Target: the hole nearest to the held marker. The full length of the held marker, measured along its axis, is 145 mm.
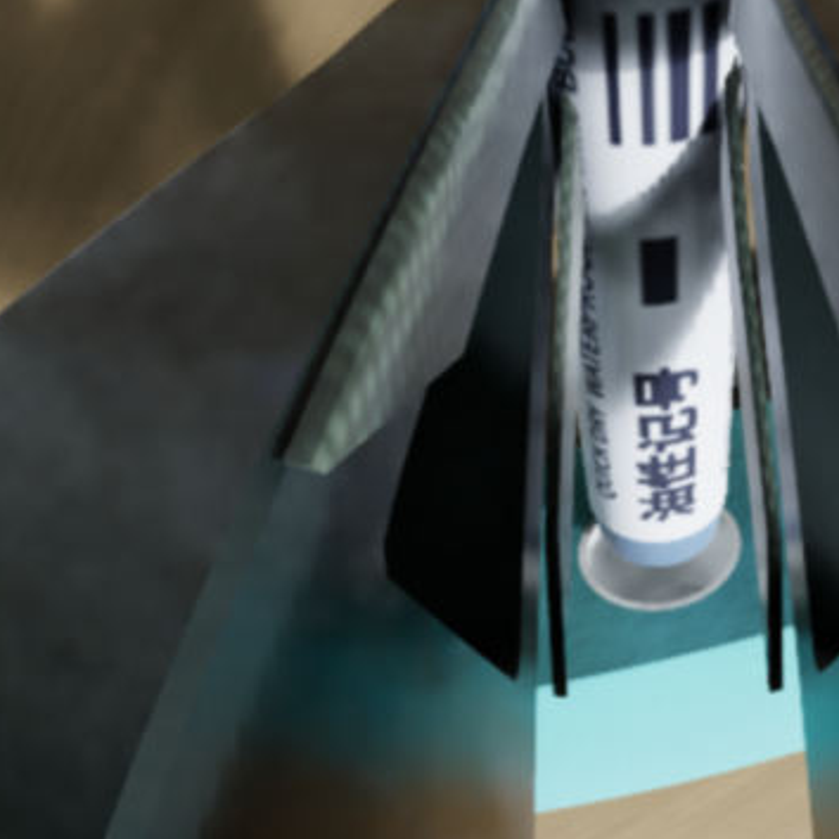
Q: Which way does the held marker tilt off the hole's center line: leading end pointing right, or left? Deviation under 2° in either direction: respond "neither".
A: left

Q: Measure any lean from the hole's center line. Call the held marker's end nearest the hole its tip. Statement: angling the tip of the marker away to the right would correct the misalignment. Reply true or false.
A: true

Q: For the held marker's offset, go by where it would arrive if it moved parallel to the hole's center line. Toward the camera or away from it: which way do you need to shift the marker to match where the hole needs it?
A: Toward

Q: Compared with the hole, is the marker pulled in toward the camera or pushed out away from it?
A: Pushed out

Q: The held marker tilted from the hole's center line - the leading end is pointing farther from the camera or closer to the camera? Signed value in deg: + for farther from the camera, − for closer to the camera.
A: +2

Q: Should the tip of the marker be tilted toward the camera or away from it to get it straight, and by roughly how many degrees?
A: Toward the camera, 2°
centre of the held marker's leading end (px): [658, 525]
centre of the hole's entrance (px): [659, 547]
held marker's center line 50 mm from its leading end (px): [646, 240]
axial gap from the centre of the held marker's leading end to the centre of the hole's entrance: 1 mm
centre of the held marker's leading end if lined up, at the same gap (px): [658, 544]
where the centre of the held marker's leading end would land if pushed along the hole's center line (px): [659, 528]
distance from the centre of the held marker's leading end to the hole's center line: 3 mm
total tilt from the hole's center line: 5°
